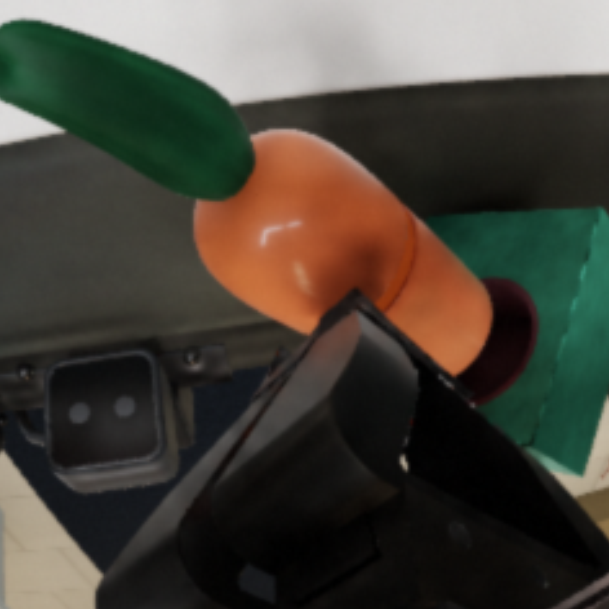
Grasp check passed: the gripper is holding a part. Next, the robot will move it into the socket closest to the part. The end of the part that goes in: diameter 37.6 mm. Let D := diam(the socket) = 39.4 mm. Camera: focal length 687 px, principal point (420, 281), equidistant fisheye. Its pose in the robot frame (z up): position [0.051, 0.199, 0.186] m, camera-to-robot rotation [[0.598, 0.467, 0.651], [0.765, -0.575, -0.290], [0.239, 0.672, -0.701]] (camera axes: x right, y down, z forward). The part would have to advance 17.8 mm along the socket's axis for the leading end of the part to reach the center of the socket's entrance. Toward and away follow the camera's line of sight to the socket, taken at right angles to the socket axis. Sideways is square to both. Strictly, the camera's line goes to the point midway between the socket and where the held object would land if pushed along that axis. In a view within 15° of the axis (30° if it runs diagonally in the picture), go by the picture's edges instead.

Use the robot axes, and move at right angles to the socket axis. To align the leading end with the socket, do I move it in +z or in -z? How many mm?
3.3 mm -z
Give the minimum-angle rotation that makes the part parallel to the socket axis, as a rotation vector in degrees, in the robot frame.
[0, -5, 1]
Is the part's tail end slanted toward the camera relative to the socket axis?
Yes
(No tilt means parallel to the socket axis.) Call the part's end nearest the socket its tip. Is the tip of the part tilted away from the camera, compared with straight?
Yes
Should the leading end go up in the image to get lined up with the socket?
Yes
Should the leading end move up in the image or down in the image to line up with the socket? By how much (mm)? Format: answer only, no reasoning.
2.6 mm up
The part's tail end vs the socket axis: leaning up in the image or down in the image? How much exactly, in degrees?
1 degree down
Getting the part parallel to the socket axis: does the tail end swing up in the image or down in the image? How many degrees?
1 degree up
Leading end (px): (438, 326)
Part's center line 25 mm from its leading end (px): (383, 288)
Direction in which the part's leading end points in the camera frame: [0.56, 0.42, 0.71]
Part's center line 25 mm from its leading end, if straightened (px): (380, 283)
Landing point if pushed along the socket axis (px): (473, 351)
